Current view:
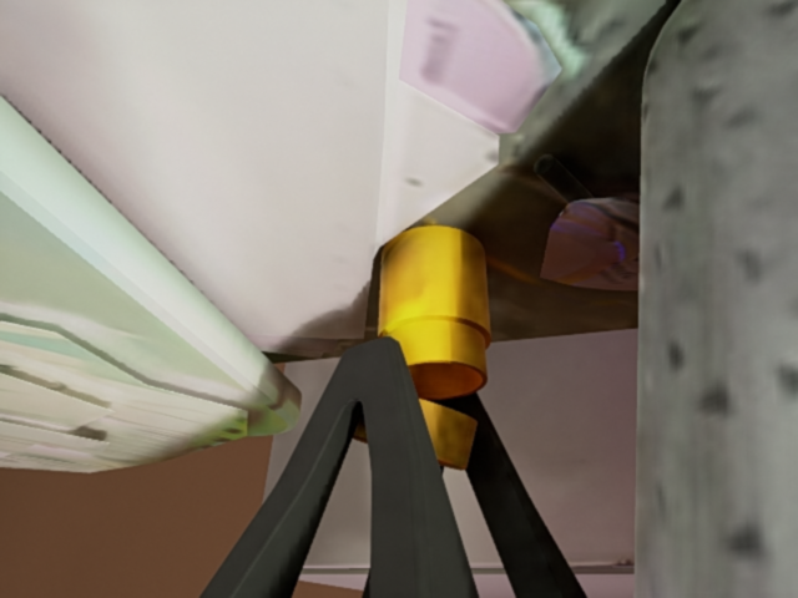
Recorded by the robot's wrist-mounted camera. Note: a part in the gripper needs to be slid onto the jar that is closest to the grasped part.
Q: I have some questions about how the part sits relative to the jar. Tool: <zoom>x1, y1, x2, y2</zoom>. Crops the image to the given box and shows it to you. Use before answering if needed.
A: <zoom>270, 310, 520, 560</zoom>
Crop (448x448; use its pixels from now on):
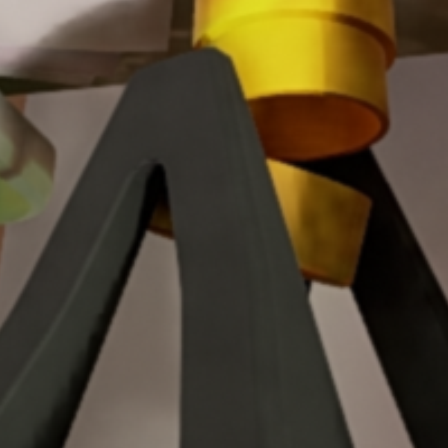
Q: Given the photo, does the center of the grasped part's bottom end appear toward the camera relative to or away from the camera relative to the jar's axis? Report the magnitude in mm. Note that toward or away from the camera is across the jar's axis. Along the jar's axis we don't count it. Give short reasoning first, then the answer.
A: Leading end at (265, 173), jar at (294, 127)
Gap along the axis ≈ 4.8 mm
Pushed straight on, it lands at (265, 138)
Its miss has a component of 10.6 px away from the camera
Scale that way ≈ 2.81 px/mm
Offset = 10.6 / 2.81 = 3.8 mm
=> away, 3.8 mm
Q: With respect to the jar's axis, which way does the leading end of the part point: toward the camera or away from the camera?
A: toward
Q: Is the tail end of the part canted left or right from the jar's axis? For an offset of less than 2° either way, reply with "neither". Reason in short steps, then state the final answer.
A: Leading end at (265, 173)
10 mm back along its center line: (244, 249)
If it were straight, that would be at (265, 249)
The difference has a component of 20.8 px left
At about 7.86 px/mm, that's 20.8 / 7.86 = 2.6 mm
Its tail end leans asin(2.6 / 10) = 15° that way, so its leading end points right
=> left
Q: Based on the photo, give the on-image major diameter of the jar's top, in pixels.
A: 190 px
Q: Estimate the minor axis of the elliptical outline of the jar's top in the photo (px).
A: 71 px
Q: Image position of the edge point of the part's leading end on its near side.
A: (256, 156)
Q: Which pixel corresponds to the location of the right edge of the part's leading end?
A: (371, 203)
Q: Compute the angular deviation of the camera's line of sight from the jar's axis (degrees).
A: 68°
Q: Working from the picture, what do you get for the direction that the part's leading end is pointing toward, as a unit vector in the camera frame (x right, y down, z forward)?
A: [0.27, -0.92, 0.29]
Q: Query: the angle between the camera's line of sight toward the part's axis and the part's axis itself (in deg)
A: 83°
